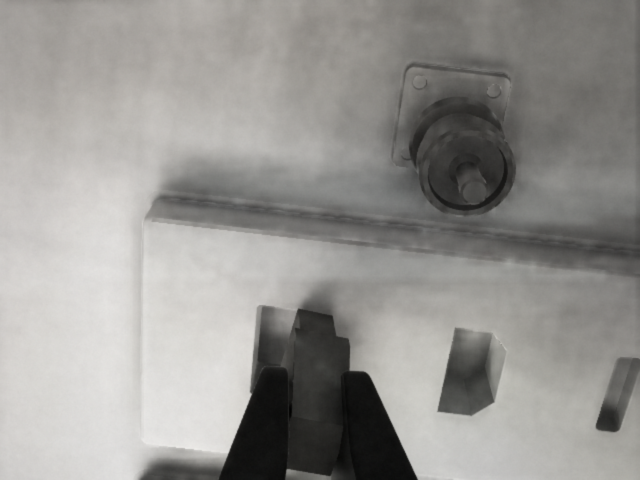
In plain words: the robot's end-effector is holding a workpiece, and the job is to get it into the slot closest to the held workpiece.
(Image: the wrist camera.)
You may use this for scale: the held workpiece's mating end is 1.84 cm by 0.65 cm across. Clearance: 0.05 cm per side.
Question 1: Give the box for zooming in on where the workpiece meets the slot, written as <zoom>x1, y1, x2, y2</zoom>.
<zoom>180, 220, 440, 480</zoom>
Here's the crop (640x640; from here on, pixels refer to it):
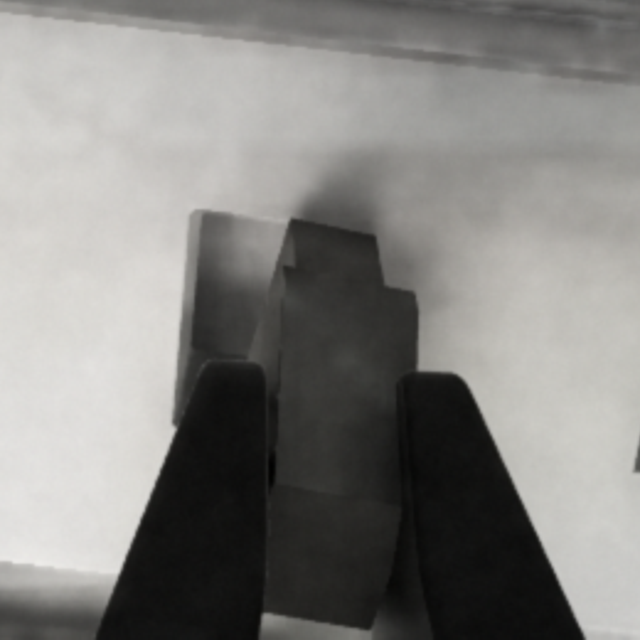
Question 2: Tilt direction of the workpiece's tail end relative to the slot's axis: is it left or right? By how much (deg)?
right, 7°
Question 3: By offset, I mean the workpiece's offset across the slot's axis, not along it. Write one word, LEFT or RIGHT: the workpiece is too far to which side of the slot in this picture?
RIGHT
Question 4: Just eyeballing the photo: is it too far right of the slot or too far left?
It's too far right.
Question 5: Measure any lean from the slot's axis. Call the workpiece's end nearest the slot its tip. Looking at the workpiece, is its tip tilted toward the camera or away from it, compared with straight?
away
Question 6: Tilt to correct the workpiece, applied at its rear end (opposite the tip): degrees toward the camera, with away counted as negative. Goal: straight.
-2°
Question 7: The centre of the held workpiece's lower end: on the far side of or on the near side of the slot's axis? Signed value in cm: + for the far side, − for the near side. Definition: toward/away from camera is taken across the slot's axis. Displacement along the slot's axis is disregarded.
-0.12
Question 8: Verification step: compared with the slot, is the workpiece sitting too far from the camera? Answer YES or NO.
NO
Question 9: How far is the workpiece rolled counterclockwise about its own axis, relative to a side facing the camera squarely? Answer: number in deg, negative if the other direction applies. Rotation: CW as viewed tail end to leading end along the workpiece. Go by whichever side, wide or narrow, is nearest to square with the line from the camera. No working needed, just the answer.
-20
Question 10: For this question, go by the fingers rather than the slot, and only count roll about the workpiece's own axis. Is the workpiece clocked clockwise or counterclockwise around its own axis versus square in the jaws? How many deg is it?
clockwise, 9°
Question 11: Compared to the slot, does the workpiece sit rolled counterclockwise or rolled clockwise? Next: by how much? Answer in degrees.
clockwise, 10°
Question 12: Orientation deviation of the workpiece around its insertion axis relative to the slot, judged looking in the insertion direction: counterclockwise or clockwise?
clockwise
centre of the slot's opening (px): (231, 327)
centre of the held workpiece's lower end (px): (300, 332)
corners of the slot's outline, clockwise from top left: (190, 209), (293, 221), (269, 439), (171, 428)
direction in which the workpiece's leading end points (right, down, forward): [-0.08, -0.41, 0.91]
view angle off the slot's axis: 34°
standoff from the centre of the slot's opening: 0.11 cm
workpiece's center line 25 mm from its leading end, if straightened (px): (273, 553)
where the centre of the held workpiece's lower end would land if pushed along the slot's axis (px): (301, 324)
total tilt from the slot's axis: 7°
